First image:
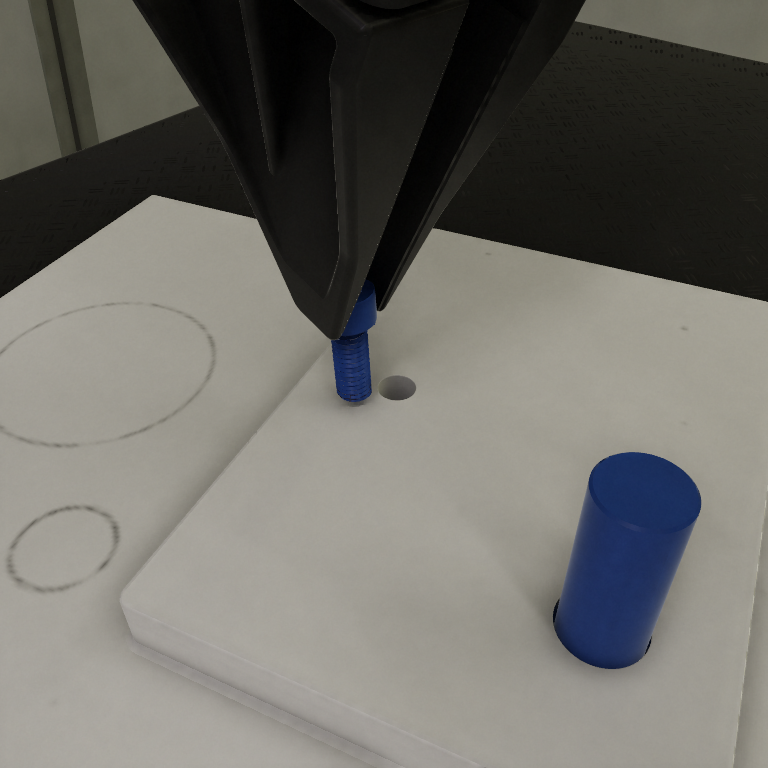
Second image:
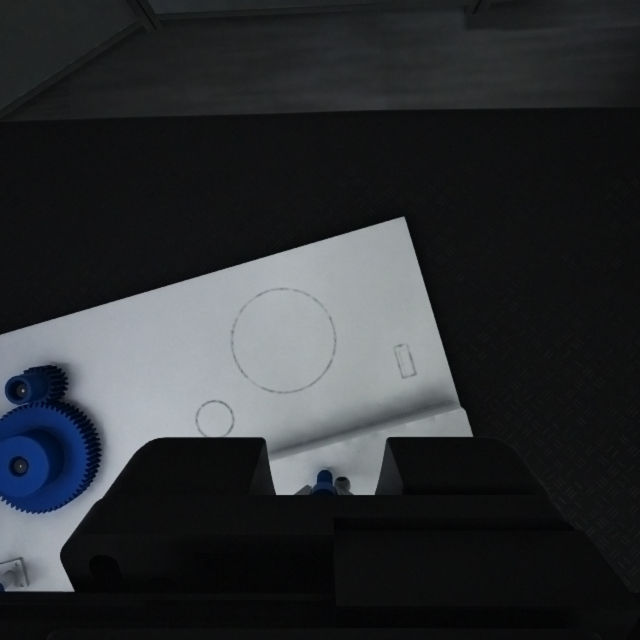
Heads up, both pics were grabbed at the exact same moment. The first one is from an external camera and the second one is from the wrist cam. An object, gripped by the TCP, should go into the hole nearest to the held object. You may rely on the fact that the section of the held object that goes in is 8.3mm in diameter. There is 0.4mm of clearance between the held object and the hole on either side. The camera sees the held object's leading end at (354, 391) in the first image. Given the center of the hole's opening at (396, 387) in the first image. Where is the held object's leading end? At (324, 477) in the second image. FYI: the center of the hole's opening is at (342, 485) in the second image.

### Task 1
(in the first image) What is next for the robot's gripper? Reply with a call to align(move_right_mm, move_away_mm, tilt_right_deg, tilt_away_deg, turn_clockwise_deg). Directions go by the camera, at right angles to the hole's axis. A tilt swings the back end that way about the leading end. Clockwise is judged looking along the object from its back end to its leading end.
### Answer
align(10.0, 3.5, 3, -1, 0)
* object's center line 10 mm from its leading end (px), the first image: (350, 357)
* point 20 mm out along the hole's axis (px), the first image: (397, 318)
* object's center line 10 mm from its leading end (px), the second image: (324, 485)
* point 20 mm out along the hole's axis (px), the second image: (343, 506)
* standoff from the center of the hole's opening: 2.1 mm
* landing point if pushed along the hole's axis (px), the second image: (324, 475)
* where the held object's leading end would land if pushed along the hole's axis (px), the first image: (354, 397)
